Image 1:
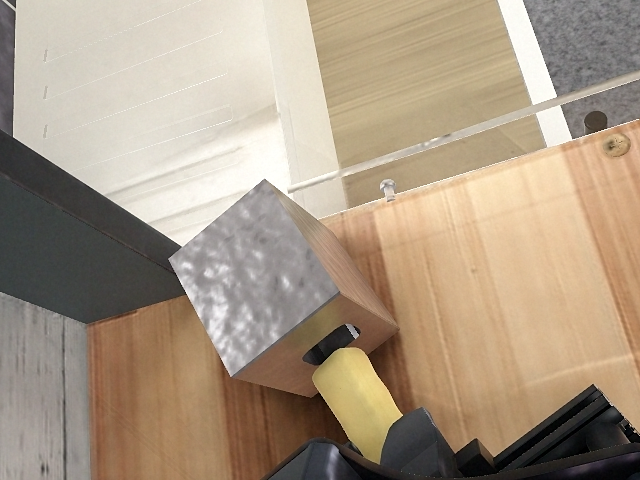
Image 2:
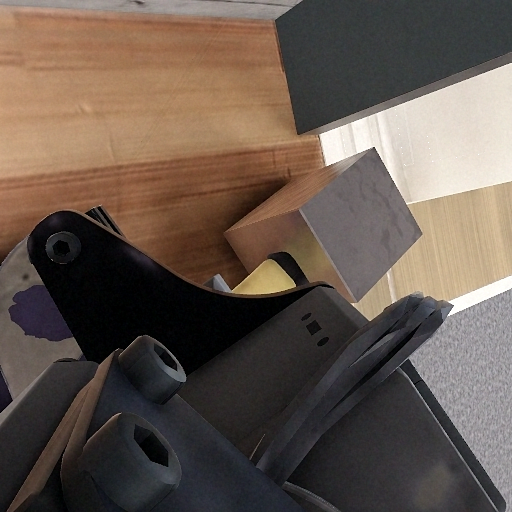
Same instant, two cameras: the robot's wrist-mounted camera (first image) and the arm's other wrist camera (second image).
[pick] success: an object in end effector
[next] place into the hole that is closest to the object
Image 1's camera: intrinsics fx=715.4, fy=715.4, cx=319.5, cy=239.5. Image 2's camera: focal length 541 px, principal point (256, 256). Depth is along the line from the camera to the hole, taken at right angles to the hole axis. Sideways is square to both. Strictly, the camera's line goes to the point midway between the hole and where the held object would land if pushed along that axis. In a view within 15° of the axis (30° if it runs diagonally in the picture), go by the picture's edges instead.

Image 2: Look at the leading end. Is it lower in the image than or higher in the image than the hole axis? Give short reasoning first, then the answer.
Leading end at (280, 275), hole at (289, 272)
Gap along the axis ≈ 3.8 mm
Pushed straight in, it lands at (287, 268)
Its miss has a component of 3.8 px up in the image
Scale that way ≈ 2.96 px/mm
Offset = 3.8 / 2.96 = 1.3 mm
=> Higher
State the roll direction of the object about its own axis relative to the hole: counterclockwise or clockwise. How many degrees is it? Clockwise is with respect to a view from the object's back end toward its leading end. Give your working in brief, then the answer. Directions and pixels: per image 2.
Across its leading end, its midline runs from (266, 260) to (294, 290)
Matched to the hole, that would run from (269, 258) to (291, 291)
So it's rolled about 20° counterclockwise
=> Counterclockwise, 20 degrees
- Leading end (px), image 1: (333, 359)
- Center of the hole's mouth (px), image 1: (331, 345)
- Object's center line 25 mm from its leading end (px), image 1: (384, 438)
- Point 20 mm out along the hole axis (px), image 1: (370, 406)
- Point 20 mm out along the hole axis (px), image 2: (249, 308)
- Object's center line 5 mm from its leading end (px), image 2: (270, 284)
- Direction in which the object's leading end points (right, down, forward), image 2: [0.67, -0.56, 0.48]
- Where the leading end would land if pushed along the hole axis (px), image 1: (326, 348)
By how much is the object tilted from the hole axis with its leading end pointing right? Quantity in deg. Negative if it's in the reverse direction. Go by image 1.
-1
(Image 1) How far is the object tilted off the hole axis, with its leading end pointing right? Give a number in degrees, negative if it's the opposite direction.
-1
